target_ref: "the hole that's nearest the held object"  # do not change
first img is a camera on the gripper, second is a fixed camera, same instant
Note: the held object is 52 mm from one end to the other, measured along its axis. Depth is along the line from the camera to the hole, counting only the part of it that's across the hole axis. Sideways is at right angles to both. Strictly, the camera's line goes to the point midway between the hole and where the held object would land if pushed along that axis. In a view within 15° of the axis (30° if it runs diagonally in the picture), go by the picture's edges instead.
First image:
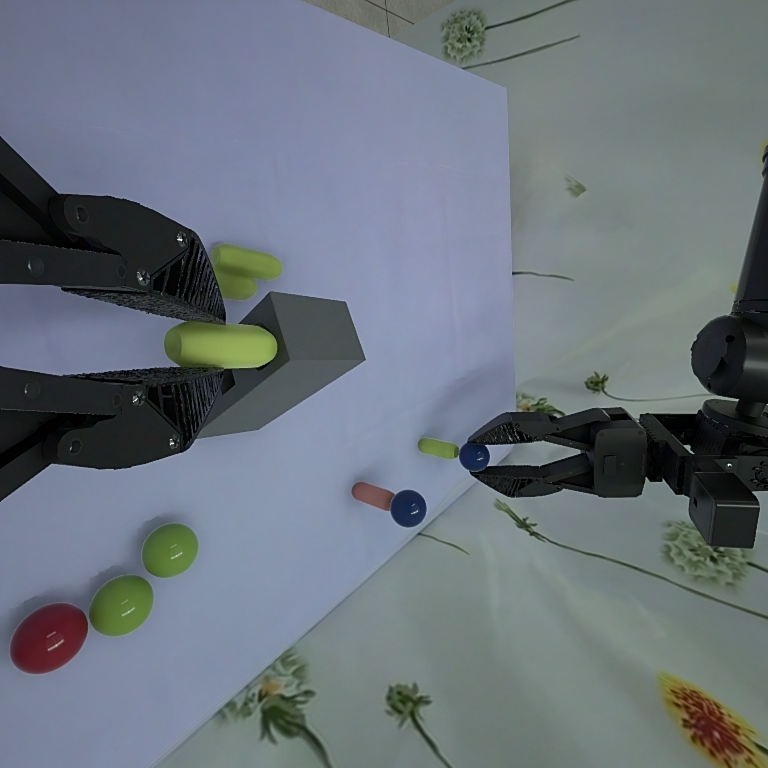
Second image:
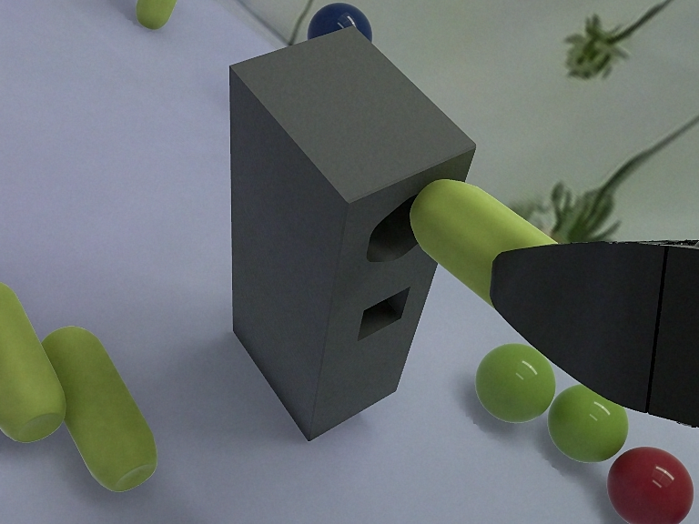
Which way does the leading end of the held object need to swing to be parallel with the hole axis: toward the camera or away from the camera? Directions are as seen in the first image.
Toward

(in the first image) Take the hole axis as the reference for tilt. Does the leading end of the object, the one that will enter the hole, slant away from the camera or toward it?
away

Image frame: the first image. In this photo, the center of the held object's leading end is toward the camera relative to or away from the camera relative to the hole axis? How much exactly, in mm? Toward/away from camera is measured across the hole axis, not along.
Toward, 9.9 mm

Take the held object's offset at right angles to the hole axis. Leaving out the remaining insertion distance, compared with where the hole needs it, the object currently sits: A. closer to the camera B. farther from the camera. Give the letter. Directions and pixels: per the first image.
A
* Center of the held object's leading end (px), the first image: [268, 347]
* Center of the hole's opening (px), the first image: [259, 346]
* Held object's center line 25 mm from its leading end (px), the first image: [228, 345]
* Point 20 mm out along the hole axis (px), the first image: [224, 345]
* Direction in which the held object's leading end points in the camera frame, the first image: [0.52, -0.05, 0.85]
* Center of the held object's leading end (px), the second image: [428, 201]
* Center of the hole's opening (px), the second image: [405, 228]
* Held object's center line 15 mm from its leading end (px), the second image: [470, 234]
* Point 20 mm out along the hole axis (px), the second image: [453, 282]
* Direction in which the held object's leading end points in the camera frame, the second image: [-0.63, -0.56, 0.53]
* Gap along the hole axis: 1.0 mm
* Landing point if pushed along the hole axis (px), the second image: [426, 199]
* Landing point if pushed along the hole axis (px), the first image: [270, 347]

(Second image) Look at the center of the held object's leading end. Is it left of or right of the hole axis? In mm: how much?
Right, 8.8 mm

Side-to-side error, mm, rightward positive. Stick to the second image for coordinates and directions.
8.8 mm

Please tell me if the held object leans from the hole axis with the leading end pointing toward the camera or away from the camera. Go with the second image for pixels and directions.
Away
